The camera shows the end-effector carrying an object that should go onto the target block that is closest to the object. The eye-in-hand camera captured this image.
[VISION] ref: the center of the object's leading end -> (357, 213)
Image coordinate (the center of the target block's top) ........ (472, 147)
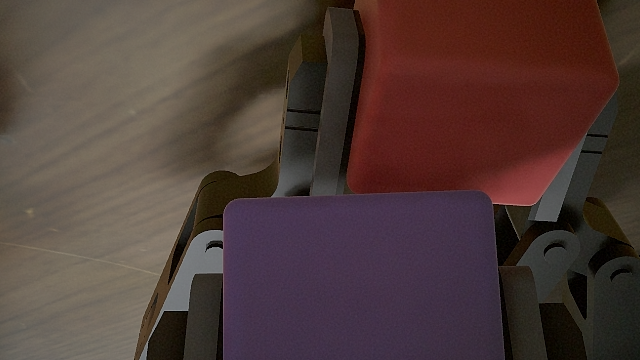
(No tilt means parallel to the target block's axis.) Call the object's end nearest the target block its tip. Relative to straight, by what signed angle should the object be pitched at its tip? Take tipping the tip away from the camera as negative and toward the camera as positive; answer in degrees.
-22°

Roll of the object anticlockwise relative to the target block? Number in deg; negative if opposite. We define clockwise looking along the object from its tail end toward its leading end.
10

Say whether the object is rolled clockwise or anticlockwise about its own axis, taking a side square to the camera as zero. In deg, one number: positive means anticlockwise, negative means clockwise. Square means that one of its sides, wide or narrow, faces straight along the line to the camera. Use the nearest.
0

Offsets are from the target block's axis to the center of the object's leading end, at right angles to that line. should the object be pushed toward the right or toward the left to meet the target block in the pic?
toward the right

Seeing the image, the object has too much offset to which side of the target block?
The left
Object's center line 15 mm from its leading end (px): (360, 298)
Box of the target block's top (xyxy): [349, 64, 624, 210]
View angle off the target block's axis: 54°
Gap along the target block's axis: 13.6 mm
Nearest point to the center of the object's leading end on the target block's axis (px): (480, 209)
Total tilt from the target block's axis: 22°
